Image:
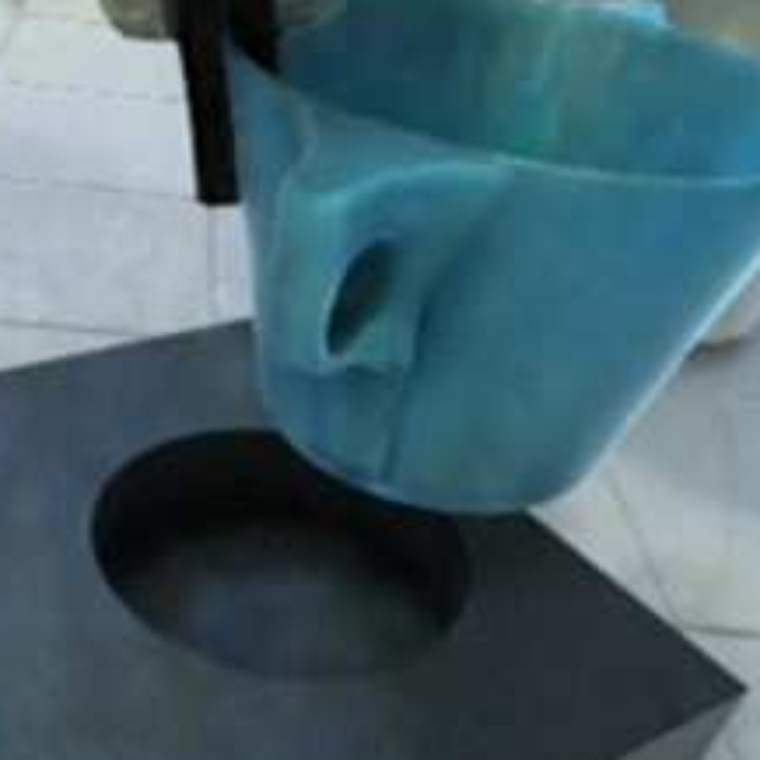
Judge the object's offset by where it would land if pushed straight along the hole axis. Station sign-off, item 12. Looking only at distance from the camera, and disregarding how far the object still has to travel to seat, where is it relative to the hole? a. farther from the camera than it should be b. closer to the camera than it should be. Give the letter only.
a

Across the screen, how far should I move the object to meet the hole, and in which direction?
21.7 mm to the left

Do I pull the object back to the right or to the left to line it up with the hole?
left

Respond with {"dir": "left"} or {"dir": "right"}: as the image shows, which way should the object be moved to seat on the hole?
{"dir": "left"}
